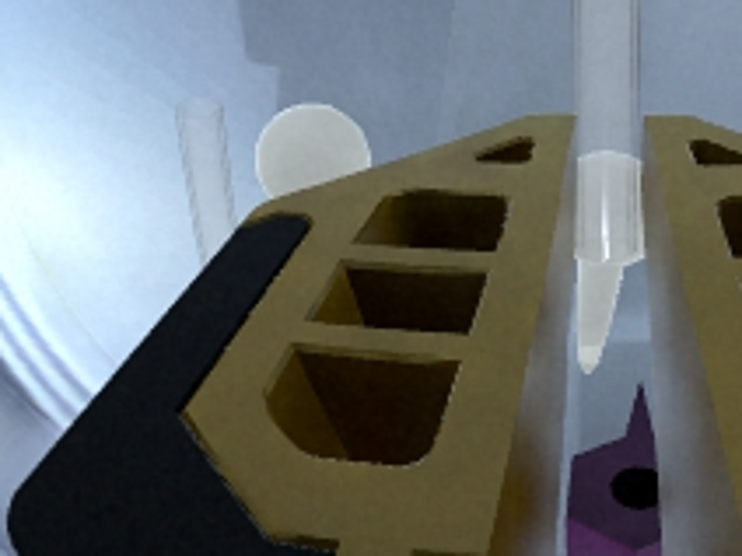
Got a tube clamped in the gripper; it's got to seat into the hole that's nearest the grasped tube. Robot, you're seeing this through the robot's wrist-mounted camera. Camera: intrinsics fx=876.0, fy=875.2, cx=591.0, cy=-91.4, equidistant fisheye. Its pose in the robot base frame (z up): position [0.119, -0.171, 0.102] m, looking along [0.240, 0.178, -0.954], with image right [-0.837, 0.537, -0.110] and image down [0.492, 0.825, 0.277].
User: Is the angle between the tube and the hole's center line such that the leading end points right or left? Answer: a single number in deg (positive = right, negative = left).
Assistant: 1
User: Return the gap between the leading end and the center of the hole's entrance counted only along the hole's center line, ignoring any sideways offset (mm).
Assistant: 44 mm
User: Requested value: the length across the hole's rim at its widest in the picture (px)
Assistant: 58 px
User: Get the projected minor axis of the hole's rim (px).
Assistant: 42 px
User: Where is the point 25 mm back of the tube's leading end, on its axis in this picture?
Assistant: (605,34)
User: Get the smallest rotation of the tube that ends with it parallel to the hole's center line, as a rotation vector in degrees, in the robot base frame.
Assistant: [-10, 6, -2]
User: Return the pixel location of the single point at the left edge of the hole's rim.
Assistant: (609,486)
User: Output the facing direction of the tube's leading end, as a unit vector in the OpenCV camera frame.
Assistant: [0.00, 1.00, 0.08]
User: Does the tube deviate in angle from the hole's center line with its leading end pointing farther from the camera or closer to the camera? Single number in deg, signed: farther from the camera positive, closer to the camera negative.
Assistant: -12
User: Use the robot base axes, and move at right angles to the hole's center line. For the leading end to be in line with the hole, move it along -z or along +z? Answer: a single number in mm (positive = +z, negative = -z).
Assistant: 1
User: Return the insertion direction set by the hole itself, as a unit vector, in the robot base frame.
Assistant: [0.55, 0.84, 0.00]
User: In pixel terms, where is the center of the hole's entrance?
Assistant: (638,487)
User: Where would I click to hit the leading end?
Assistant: (605,249)
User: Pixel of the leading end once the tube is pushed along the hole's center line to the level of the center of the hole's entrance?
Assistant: (599,478)
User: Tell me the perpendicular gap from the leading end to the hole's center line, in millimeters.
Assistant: 6 mm
